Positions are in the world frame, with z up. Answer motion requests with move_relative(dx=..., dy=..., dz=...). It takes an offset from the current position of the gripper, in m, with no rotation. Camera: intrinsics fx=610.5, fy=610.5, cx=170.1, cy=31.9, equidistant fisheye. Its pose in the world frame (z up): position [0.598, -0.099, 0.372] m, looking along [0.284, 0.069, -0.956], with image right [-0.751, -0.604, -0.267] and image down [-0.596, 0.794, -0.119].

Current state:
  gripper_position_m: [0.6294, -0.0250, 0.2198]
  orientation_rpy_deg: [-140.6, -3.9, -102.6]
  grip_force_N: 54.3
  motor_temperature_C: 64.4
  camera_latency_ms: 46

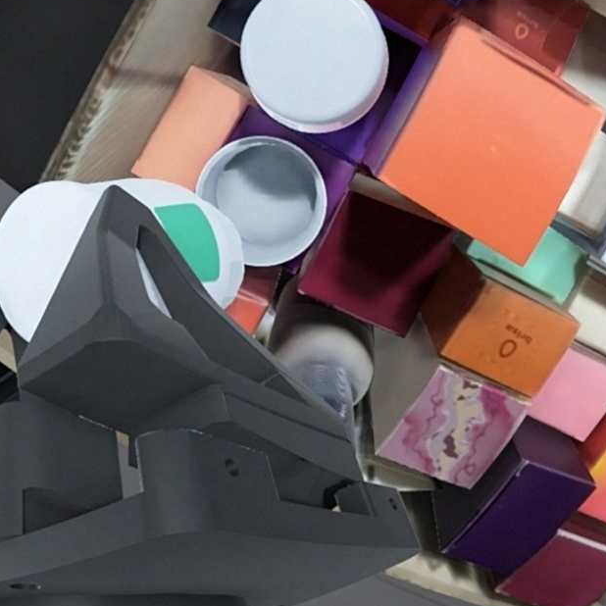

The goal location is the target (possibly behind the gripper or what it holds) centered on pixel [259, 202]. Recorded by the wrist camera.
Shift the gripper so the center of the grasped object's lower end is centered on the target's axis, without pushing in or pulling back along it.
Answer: move_relative(dx=-0.0064, dy=-0.0263, dz=0.0000)
